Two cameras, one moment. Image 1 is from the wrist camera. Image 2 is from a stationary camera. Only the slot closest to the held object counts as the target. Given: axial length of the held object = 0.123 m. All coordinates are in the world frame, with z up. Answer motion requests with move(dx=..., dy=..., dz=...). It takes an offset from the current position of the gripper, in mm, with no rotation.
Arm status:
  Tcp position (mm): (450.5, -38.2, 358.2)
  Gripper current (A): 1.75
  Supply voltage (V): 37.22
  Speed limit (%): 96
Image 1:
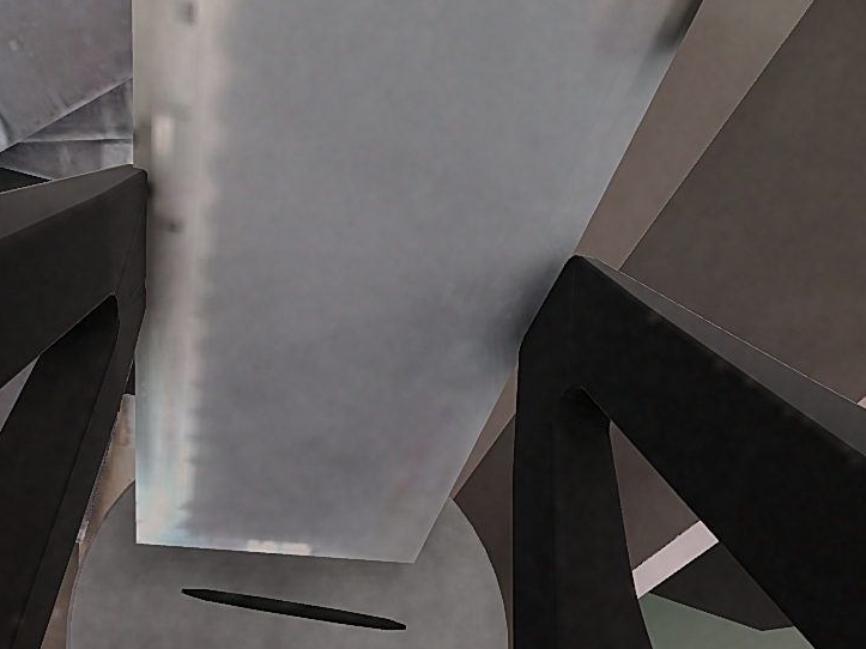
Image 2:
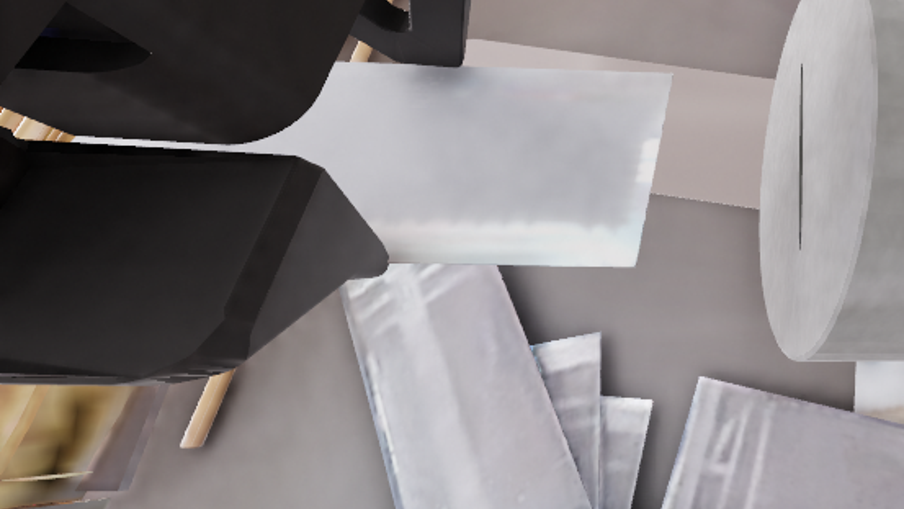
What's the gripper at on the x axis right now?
450.5 mm
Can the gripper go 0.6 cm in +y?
move(dx=0.0, dy=6.0, dz=0.0)
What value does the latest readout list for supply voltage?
37.22 V
